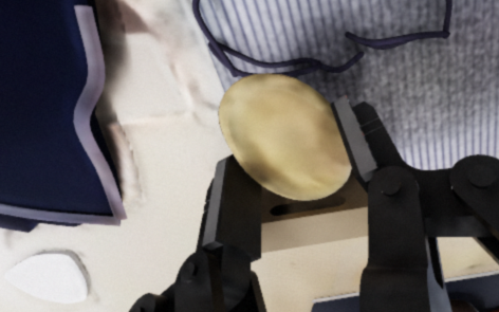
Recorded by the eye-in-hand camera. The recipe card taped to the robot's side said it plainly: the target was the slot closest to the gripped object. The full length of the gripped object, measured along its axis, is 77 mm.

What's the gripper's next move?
Swing the gripped object's rear end 17° right and 18° away from the camera, pivoting on its leading end. Move the gripped object 10 mm left and 3 mm towards the camera. Then guide it straight in.
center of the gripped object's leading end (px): (325, 194)
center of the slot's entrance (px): (307, 205)
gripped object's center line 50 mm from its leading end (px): (281, 131)
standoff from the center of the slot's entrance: 2 mm
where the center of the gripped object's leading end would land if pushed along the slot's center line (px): (325, 198)
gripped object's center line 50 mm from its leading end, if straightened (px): (312, 103)
